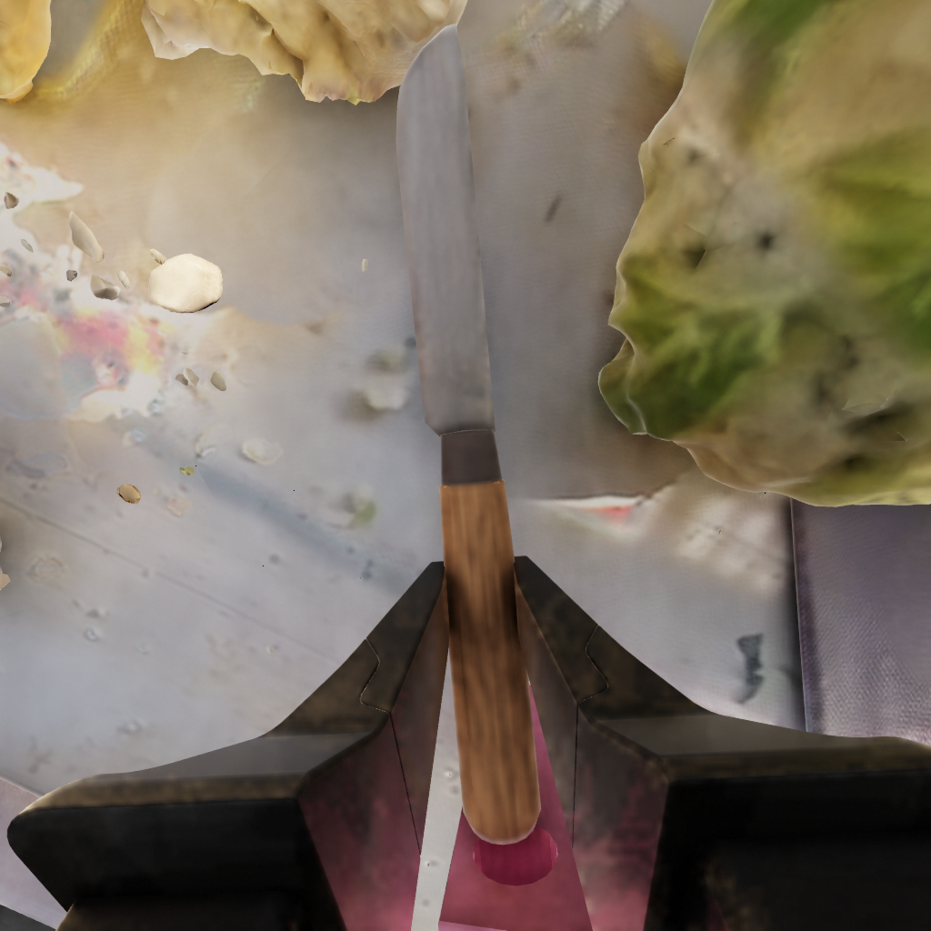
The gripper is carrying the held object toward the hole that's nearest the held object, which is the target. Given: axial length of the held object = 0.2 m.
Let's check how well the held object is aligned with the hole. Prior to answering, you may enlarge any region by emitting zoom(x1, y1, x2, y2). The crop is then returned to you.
zoom(320, 481, 770, 931)
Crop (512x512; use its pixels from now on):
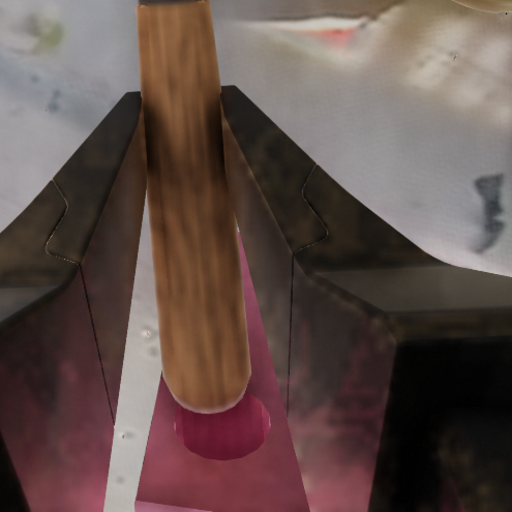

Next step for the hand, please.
Move the held object 2 mm right and 5 mm closer to the camera. Then guide it straight in.

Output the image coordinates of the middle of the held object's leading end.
[208, 389]

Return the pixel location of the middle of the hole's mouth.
[221, 420]

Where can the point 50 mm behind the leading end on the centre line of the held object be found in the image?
[190, 195]

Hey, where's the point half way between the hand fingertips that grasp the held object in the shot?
[175, 107]

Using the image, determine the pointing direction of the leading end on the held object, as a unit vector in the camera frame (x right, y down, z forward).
[0.10, 0.99, 0.10]

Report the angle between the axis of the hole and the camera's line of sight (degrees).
41°

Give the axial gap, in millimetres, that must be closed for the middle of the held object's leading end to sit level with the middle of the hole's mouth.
3 mm

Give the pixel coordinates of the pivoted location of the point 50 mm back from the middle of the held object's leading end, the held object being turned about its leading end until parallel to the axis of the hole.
[191, 193]

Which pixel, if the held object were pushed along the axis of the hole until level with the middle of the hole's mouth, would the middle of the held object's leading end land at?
[209, 400]

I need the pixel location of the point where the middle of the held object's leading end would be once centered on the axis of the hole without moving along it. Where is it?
[220, 408]
